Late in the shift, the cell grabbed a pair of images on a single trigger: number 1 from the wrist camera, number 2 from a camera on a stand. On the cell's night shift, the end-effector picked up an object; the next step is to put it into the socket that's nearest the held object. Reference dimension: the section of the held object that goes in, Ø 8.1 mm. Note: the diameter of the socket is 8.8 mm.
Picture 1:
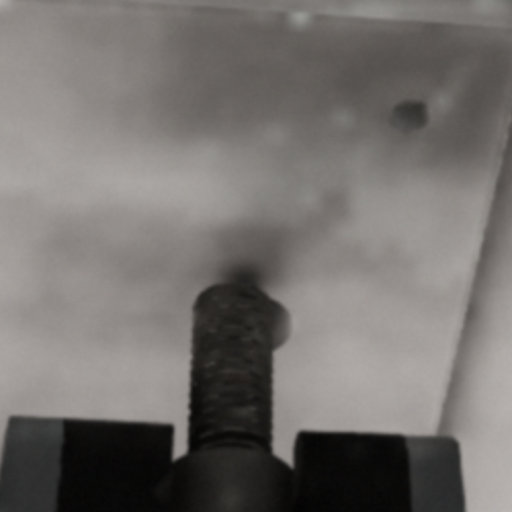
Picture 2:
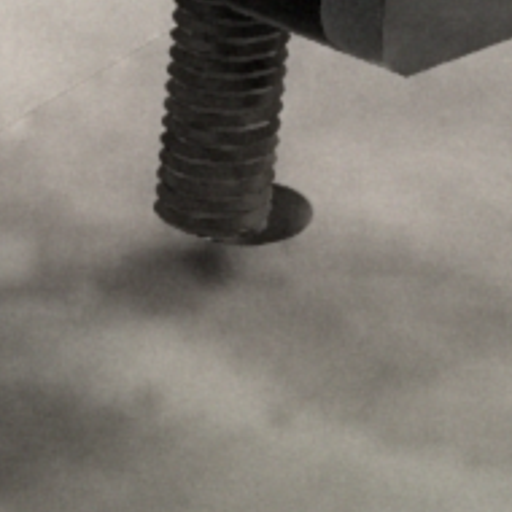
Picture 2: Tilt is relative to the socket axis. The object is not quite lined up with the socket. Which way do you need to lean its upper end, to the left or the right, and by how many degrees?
To the left, 7°
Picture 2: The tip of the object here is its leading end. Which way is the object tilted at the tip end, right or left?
Left
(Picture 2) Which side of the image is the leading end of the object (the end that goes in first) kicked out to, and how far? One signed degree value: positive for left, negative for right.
7°
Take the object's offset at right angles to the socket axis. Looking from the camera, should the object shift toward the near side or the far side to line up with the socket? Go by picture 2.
Far side
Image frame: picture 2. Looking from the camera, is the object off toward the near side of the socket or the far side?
Near side
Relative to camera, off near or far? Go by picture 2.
Near
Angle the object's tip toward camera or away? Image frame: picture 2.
away
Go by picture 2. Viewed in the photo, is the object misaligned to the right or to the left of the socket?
Left
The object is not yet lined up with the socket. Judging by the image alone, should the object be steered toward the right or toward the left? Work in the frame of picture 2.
Toward the right
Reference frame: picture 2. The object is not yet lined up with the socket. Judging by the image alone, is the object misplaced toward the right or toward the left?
Toward the left
